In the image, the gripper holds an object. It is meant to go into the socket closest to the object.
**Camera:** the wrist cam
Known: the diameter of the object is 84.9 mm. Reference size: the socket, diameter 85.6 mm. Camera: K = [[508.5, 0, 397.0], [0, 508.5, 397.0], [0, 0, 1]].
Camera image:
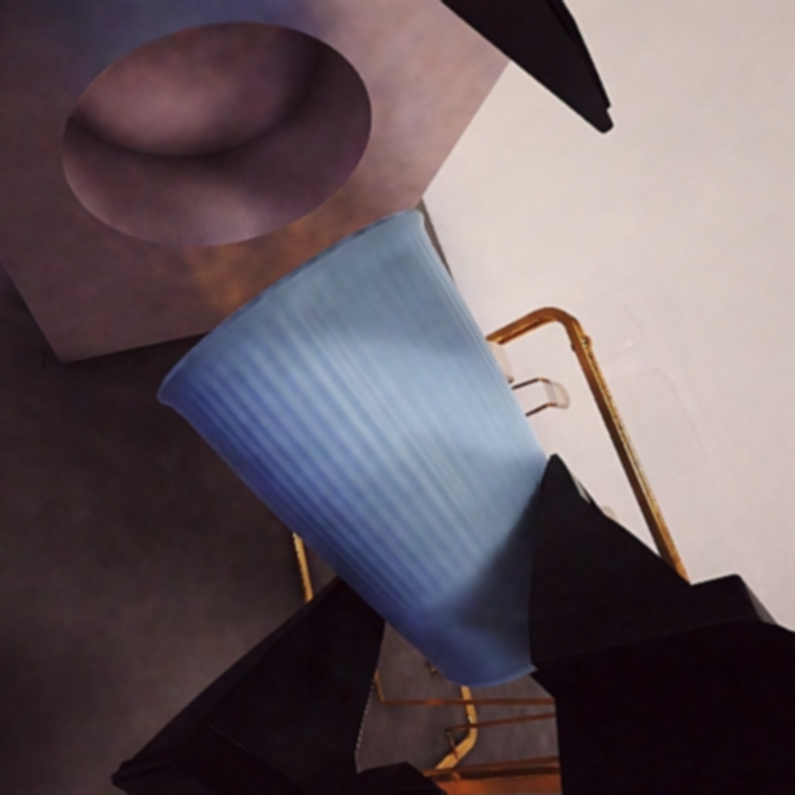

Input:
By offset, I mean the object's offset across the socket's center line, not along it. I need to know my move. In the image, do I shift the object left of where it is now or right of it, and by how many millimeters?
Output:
Left of it, 1 mm
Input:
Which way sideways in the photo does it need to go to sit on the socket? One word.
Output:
left
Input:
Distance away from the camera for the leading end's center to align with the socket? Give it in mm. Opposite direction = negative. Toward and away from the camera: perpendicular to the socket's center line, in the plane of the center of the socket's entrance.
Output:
0
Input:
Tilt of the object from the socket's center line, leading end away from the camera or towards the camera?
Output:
Towards
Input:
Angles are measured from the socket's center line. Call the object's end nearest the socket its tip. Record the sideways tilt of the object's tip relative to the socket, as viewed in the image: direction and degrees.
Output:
Left, 15°
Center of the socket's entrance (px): (234, 161)
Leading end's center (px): (294, 307)
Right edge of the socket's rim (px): (371, 118)
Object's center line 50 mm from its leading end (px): (400, 451)
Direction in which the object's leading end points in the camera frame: [-0.58, -0.80, -0.11]
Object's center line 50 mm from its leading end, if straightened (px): (360, 477)
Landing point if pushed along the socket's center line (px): (237, 160)
